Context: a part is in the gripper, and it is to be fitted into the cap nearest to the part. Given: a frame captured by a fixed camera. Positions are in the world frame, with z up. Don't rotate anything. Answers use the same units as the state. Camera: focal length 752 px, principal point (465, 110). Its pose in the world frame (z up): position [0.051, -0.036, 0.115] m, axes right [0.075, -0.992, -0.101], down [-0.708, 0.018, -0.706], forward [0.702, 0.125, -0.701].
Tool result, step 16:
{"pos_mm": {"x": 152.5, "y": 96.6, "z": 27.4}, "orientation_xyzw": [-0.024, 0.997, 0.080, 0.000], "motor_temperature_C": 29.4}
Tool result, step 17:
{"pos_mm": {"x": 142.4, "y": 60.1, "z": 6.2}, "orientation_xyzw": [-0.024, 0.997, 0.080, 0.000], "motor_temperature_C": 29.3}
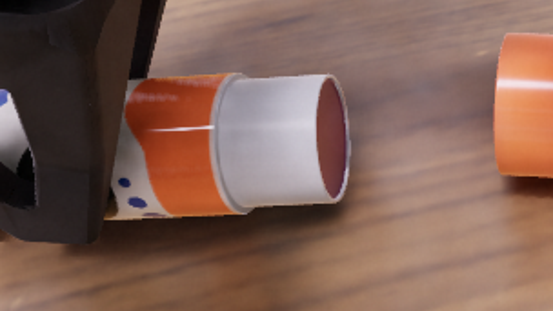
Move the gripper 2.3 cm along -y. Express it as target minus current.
{"x": 0.0, "y": -23.0, "z": 0.0}

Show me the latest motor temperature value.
29.3 C

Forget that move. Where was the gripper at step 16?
{"x": 152.5, "y": 96.6, "z": 27.4}
